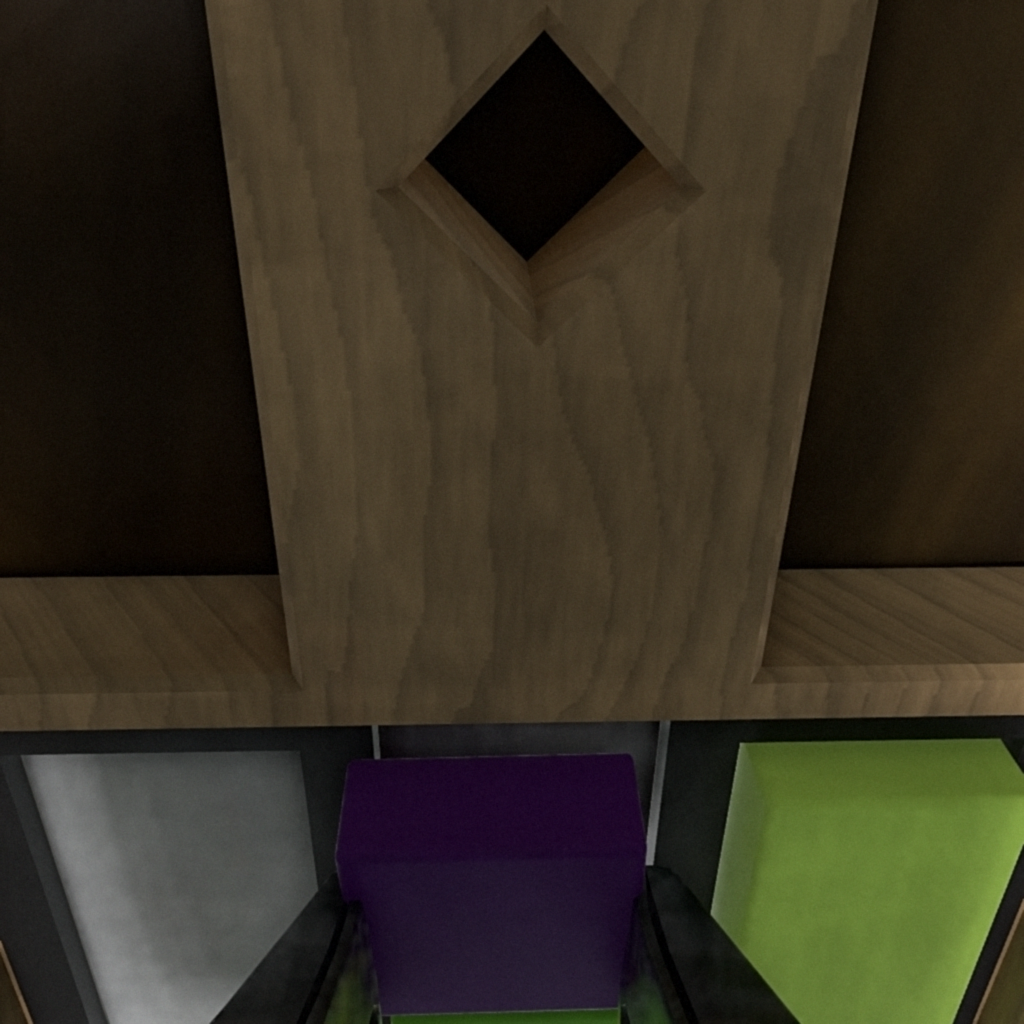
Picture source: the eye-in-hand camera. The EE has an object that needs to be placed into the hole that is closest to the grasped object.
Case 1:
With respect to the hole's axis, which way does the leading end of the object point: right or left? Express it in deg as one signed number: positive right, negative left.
1
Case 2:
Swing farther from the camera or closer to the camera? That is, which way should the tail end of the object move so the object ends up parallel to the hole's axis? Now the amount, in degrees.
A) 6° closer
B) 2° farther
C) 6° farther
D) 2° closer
A
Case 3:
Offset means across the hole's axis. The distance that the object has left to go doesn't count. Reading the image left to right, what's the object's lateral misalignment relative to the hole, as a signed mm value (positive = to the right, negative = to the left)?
-2.9 mm
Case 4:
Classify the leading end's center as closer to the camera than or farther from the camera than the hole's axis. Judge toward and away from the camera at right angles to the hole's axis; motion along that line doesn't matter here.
closer
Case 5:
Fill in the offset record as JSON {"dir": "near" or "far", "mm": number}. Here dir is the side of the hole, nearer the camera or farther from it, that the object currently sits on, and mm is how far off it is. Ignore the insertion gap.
{"dir": "near", "mm": 0.6}
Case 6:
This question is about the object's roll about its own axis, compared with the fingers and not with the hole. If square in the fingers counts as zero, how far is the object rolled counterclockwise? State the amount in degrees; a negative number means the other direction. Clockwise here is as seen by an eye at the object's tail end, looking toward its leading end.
0
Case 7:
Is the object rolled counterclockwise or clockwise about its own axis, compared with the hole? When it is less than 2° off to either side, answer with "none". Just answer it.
none
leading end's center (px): (493, 840)
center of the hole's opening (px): (519, 820)
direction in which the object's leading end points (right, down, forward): [-0.02, -0.59, 0.81]
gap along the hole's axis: 3.0 mm
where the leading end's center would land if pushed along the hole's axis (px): (492, 818)
